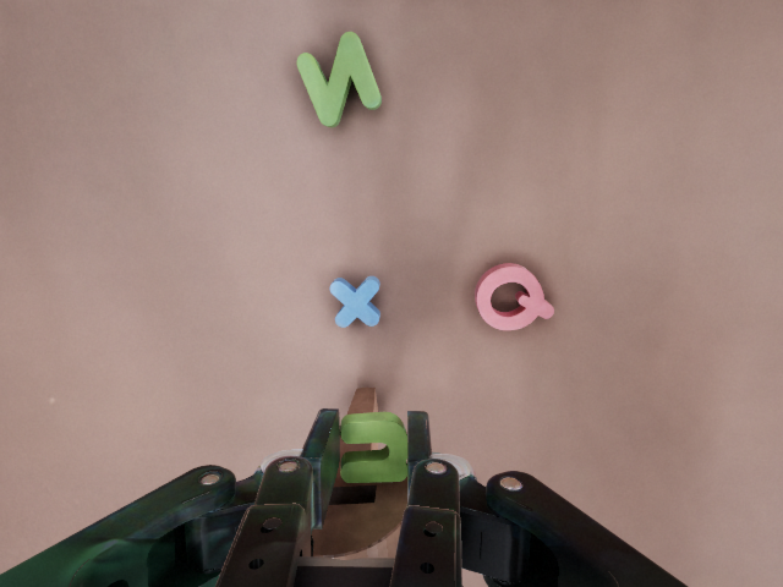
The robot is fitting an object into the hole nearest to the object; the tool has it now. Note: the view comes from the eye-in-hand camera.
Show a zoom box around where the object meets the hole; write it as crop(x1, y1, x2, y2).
crop(260, 337, 510, 587)
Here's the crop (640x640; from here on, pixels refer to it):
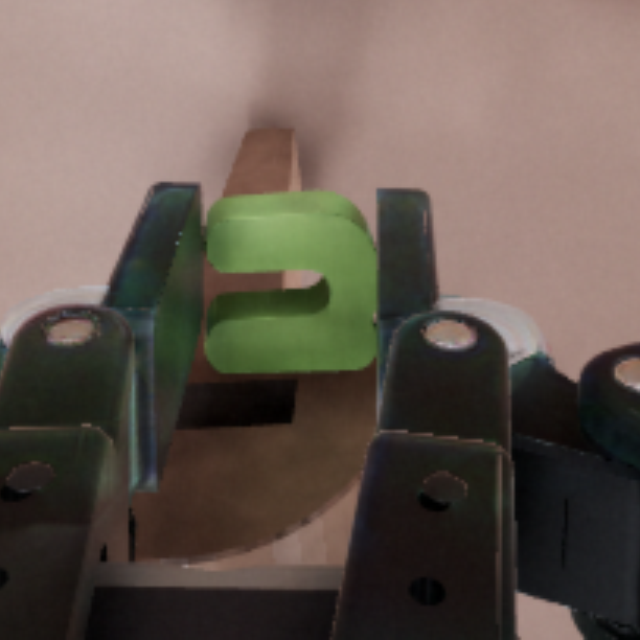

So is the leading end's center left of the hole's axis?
No

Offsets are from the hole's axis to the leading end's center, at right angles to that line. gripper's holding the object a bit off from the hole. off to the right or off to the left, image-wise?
to the right

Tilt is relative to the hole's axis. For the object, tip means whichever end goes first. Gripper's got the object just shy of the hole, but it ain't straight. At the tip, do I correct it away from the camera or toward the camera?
Away

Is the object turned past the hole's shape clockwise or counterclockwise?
counterclockwise

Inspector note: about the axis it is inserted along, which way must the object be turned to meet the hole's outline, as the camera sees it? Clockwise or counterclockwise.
clockwise

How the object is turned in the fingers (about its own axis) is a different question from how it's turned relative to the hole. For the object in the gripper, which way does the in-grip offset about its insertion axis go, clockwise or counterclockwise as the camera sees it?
counterclockwise

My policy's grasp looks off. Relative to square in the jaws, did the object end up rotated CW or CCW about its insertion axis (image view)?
CCW

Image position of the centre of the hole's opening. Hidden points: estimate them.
[207, 405]

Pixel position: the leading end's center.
[296, 360]

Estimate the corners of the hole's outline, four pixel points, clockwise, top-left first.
[128, 387], [297, 378], [292, 424], [113, 432]

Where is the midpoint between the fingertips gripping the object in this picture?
[296, 258]

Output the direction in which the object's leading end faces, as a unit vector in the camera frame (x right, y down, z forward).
[0.04, 0.99, 0.12]

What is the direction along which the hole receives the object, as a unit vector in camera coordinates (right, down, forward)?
[0.10, 0.96, 0.27]

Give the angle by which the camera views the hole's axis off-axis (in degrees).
51°

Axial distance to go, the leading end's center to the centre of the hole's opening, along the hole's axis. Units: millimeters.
5.7 mm

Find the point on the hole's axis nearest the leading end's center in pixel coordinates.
[202, 371]

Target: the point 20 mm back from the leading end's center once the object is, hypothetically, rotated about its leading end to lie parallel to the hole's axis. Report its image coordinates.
[280, 236]
